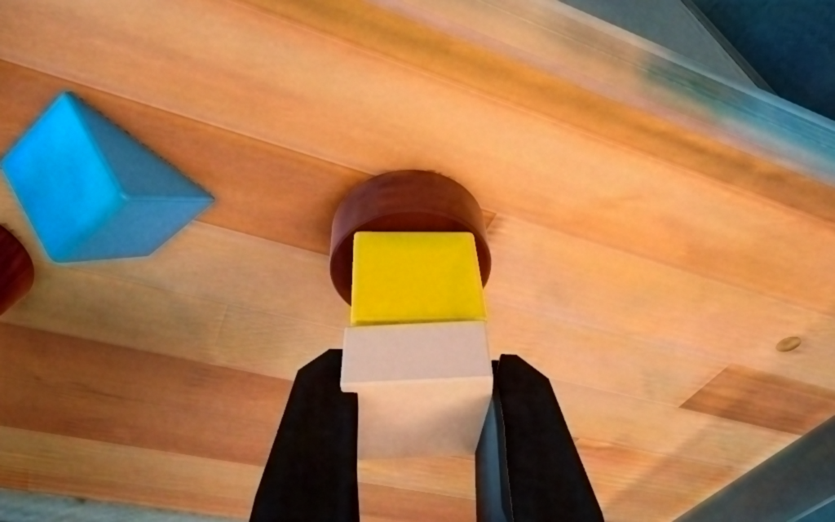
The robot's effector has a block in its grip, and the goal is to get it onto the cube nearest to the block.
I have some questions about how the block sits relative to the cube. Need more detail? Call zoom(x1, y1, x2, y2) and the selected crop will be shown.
zoom(310, 260, 540, 490)
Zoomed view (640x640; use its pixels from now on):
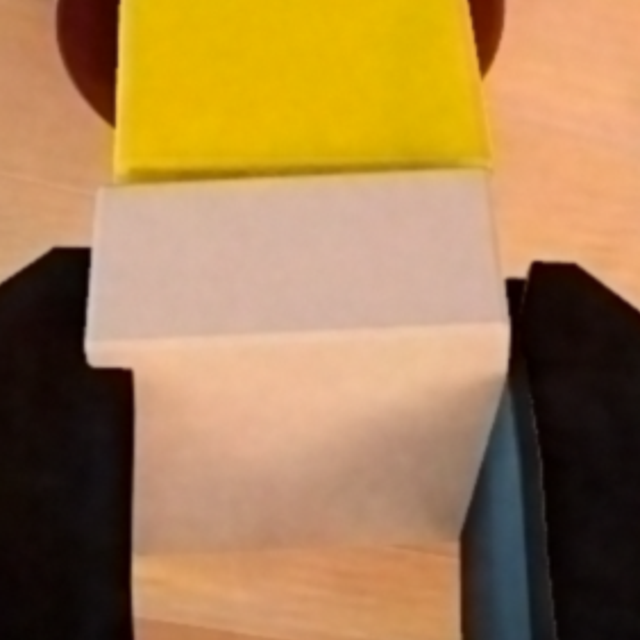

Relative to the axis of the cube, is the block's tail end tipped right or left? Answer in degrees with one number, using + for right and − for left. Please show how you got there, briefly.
Leading end at (302, 290)
10 mm back along its center line: (305, 402)
If it were straight, that would be at (308, 401)
The difference has a component of 3.7 px left
At about 13.69 px/mm, that's 3.7 / 13.69 = 0.3 mm
Its tail end leans asin(0.3 / 10) = 2° that way, so its leading end points right
=> -2

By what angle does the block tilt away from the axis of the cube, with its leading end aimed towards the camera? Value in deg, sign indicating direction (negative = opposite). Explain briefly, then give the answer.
Leading end at (302, 290)
10 mm back along its center line: (305, 402)
If it were straight, that would be at (308, 401)
The difference has a component of 1.1 px away from the camera
At about 7.77 px/mm, that's 1.1 / 7.77 = 0.1 mm
Its tail end leans asin(0.1 / 10) = 1° that way, so its leading end points towards the camera
=> +1

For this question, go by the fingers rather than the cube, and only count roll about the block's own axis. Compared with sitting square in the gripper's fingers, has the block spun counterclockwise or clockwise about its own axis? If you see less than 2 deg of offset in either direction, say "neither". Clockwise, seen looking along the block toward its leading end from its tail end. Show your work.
Across its leading end, its midline runs from (119, 299) to (485, 282)
Square in the fingers, that would run from (117, 284) to (483, 296)
So it's rolled about 8° counterclockwise
=> Counterclockwise

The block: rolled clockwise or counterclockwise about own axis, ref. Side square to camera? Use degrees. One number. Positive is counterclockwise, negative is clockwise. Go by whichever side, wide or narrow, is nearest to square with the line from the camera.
+2

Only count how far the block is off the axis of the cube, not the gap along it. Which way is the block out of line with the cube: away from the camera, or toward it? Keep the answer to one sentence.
It is out of line toward the camera.

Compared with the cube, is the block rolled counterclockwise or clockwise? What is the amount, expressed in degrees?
Counterclockwise, 6 deg

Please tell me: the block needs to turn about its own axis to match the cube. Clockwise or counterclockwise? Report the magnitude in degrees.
Clockwise, 6 deg
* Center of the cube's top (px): (298, 287)
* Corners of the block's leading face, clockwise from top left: (95, 181), (490, 162), (481, 385), (139, 400)
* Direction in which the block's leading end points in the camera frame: [-0.02, -0.70, 0.71]
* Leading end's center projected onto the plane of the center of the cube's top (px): (301, 272)
